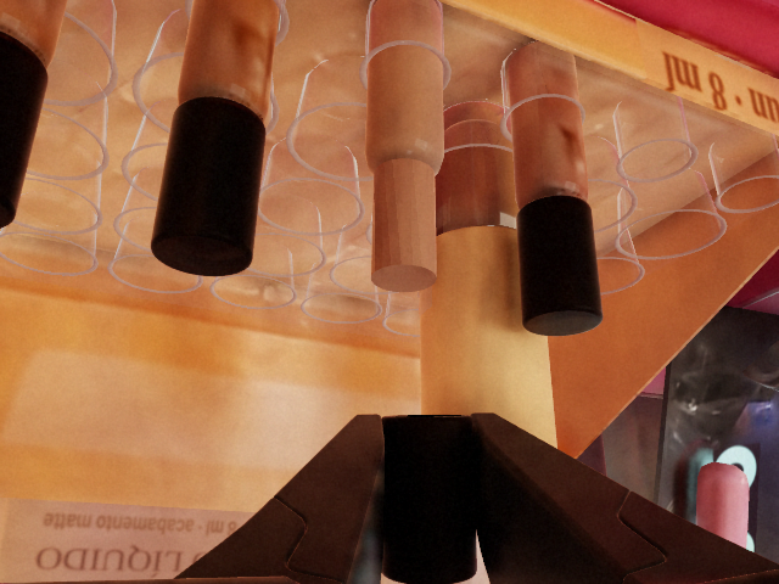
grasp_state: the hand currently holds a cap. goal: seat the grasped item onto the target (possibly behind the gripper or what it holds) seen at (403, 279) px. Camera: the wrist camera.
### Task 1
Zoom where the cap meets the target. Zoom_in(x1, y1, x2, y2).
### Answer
zoom_in(190, 154, 620, 584)
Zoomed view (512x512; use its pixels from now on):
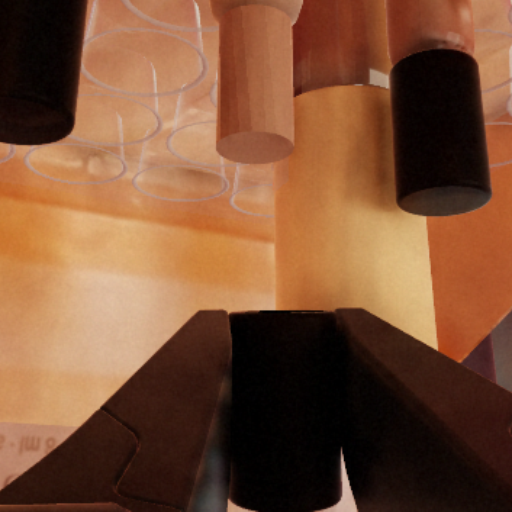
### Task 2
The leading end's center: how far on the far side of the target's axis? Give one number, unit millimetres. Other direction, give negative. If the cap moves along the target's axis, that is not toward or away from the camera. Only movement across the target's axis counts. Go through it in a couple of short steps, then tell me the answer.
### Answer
Leading end at [282, 311], target at [254, 148]
Gap along the axis ≈ 22.0 mm
Pushed straight on, it lands at [280, 160]
Its miss has a component of 12.5 px to the far side
Scale that way ≈ 2.9 px/mm
Offset = 12.5 / 2.9 = 4.3 mm
Answer: 4.3
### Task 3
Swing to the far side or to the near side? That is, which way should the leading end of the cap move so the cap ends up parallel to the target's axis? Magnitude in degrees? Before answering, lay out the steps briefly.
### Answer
If it were straight, the cap would be seen about 77° from end-on
It's seen about 91° from end-on
Its rear end leans 91 - 77 = 14° to the far side, so its leading end points to the near side
Answer: 14° to the far side
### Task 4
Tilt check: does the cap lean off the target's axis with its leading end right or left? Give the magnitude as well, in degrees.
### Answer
1° left
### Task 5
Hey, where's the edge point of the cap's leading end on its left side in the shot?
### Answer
[227, 311]
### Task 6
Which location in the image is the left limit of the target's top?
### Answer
[215, 148]
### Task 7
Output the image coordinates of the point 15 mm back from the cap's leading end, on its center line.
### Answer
[284, 428]
